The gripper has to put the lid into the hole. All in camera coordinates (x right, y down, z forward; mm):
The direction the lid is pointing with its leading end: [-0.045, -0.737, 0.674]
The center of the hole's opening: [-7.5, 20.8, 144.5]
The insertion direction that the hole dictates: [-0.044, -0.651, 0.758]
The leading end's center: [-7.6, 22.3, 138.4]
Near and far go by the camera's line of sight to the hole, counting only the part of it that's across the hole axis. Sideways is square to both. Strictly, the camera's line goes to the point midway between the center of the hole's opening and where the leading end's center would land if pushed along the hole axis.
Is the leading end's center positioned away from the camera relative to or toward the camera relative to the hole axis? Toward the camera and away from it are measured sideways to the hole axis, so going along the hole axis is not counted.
Toward
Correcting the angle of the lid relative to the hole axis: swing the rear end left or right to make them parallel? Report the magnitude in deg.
0°
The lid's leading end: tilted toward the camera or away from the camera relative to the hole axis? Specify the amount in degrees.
7° toward
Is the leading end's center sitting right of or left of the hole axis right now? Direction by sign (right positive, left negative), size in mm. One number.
-0.4
